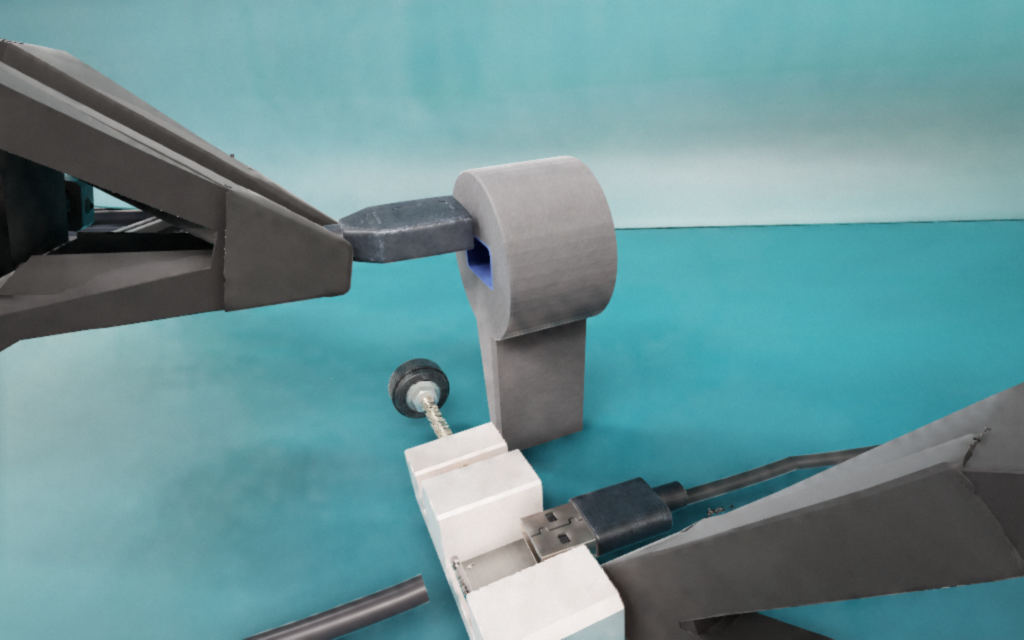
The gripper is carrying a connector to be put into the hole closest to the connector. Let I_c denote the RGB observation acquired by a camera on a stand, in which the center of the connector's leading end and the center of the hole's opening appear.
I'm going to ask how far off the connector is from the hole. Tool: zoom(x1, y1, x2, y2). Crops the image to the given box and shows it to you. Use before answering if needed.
zoom(310, 100, 540, 330)
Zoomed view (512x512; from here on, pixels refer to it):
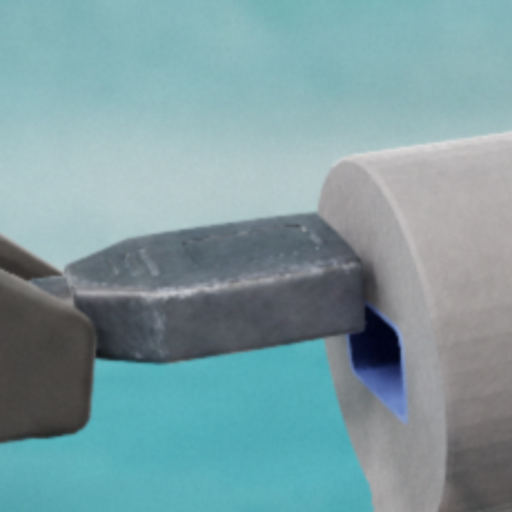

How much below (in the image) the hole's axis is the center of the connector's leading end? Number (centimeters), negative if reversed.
-1.00

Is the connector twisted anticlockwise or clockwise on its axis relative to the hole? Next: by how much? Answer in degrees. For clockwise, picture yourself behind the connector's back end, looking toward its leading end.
Clockwise, 7°

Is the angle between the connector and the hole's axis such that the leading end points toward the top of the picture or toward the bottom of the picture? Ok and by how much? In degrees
Down, 1°

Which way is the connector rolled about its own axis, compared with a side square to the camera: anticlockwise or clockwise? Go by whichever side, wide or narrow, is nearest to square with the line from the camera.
Clockwise

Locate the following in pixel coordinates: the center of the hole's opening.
(373, 351)

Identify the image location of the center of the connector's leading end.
(342, 269)

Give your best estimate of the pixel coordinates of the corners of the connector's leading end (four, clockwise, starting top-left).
(317, 206), (367, 258), (369, 335), (321, 279)

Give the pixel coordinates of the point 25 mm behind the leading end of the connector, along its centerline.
(125, 302)

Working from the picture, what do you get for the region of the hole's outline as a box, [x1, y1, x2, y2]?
[343, 287, 406, 421]

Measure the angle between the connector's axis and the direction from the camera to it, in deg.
73°

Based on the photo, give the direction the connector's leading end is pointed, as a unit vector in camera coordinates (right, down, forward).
[0.92, -0.21, 0.33]

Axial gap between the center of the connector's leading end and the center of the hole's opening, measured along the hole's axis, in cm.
0.15 cm

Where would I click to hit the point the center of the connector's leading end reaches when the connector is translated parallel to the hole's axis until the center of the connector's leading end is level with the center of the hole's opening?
(355, 267)

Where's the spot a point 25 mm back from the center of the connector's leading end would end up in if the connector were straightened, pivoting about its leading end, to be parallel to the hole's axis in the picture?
(126, 307)
